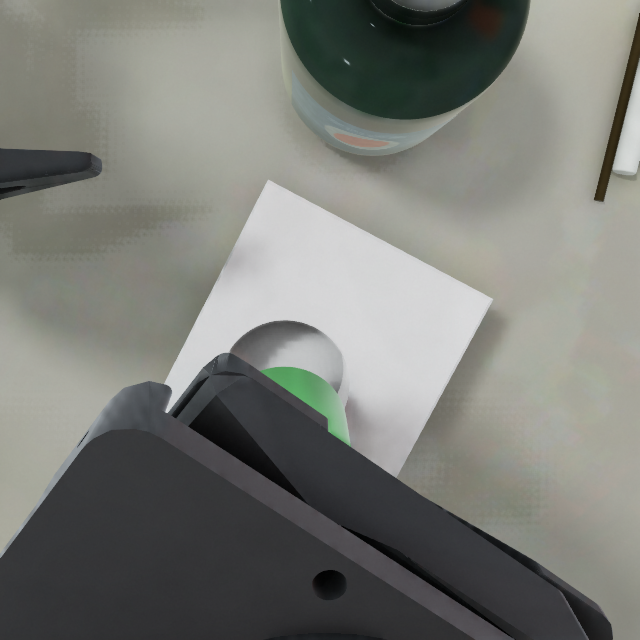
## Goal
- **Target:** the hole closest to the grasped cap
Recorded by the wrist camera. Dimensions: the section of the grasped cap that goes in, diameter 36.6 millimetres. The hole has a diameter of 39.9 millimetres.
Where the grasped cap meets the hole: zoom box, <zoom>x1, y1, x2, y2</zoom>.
<zoom>160, 290, 450, 580</zoom>
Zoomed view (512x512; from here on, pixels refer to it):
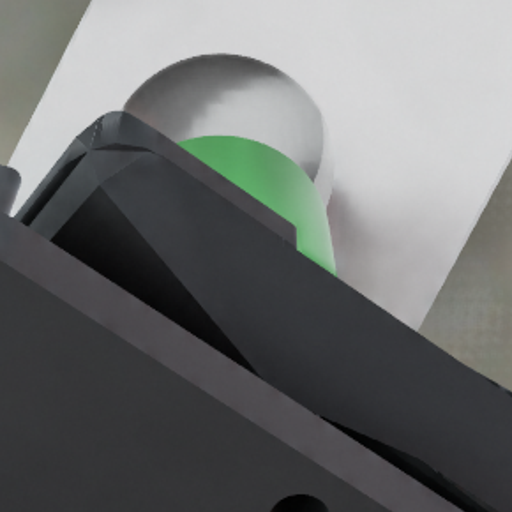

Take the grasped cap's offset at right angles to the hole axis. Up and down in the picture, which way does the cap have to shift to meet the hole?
Up

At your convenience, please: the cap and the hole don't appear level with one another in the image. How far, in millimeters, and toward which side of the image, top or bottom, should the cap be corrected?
Toward the top, 9.5 mm

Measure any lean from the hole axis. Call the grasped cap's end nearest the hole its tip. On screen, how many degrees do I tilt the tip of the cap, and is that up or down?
12°, down

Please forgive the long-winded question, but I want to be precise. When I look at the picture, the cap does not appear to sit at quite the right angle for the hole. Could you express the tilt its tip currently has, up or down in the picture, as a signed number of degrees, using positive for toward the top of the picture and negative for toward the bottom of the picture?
+12°
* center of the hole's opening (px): (220, 167)
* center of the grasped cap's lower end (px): (219, 236)
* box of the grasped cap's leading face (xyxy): [109, 134, 328, 333]
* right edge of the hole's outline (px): (334, 166)

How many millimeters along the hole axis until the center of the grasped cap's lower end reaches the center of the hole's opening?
Unclear from nearly end-on: about 0 to 18 mm. A side view would settle it.
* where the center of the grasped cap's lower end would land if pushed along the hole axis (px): (219, 221)
